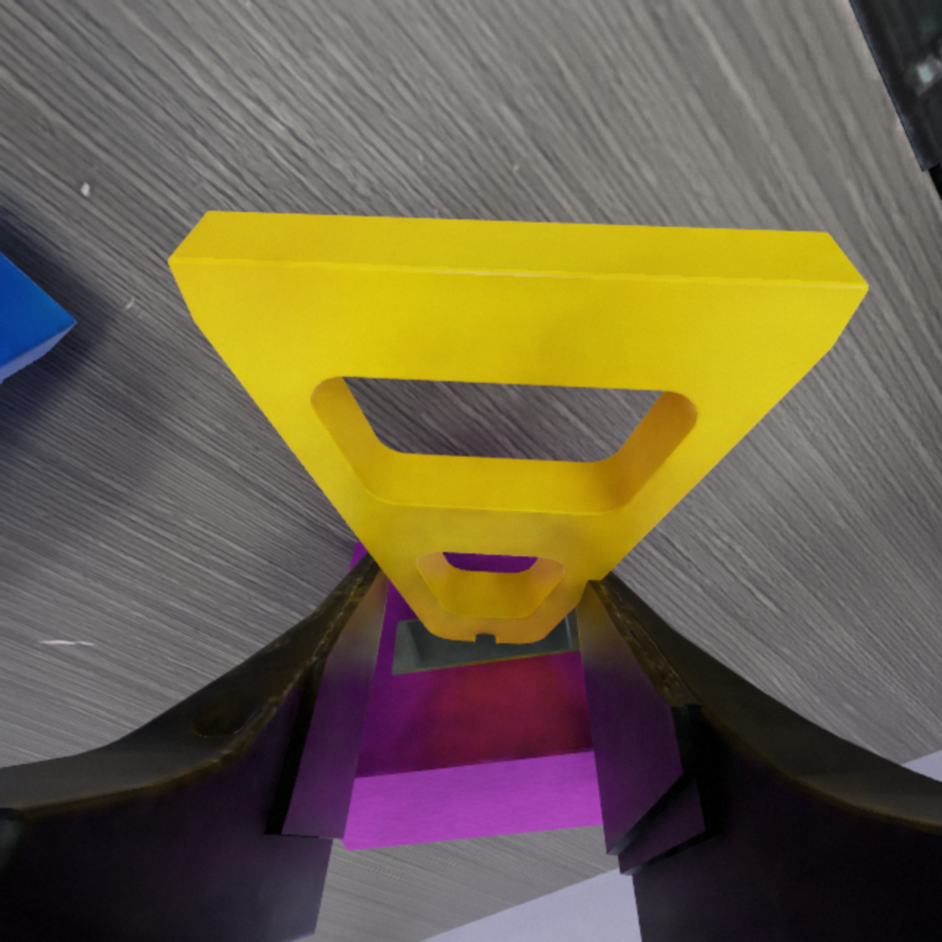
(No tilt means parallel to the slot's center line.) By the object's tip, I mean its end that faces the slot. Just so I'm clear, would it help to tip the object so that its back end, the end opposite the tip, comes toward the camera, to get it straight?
No

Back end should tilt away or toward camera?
away

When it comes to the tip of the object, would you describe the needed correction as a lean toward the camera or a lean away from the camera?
Toward

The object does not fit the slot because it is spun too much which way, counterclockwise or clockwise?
clockwise

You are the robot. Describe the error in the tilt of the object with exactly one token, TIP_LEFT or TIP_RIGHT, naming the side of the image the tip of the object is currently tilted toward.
TIP_LEFT

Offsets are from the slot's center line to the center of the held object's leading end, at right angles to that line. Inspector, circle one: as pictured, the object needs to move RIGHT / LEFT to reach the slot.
Left

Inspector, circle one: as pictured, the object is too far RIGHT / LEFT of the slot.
Right

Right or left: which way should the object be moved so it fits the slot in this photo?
left
